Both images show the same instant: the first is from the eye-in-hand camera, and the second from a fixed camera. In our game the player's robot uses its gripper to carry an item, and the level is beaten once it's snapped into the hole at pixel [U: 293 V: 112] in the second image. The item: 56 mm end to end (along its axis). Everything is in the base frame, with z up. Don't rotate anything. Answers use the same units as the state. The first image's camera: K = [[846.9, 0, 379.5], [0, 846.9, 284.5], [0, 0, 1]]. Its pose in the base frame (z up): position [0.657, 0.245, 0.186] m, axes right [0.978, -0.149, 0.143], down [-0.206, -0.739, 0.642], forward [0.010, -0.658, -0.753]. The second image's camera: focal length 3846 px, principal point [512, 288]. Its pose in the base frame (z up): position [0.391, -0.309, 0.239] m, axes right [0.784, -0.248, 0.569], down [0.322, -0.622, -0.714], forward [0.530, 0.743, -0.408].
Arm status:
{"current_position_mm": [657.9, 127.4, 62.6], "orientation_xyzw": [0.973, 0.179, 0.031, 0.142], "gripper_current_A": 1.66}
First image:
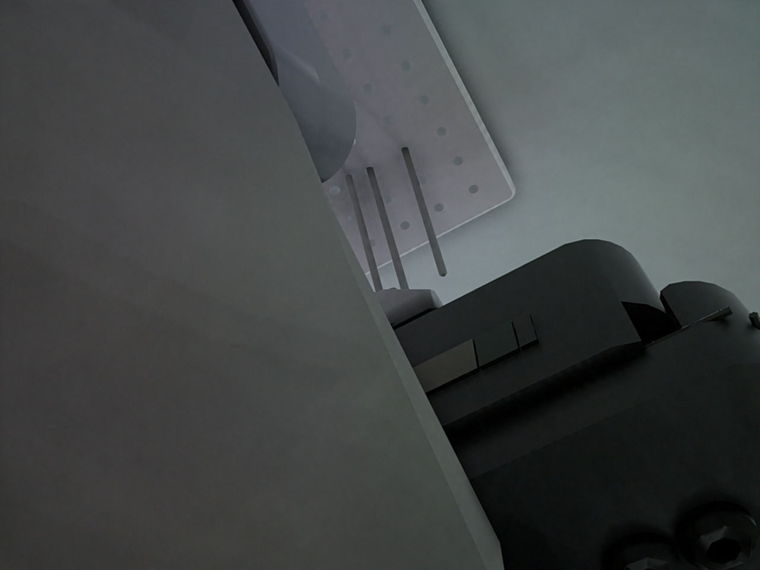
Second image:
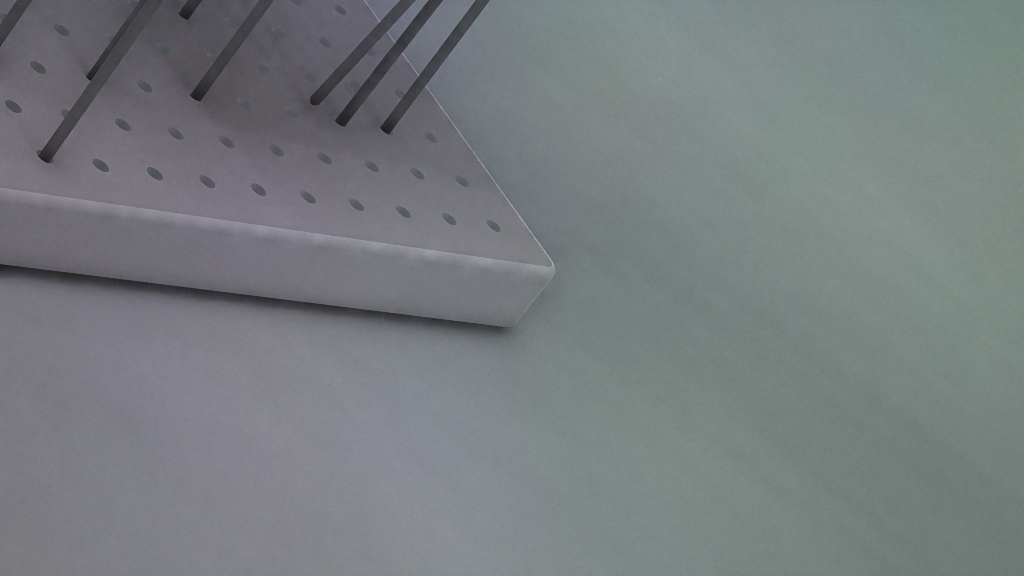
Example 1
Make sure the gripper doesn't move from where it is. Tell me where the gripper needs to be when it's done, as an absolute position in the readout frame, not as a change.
[657.9, 127.4, 62.6]
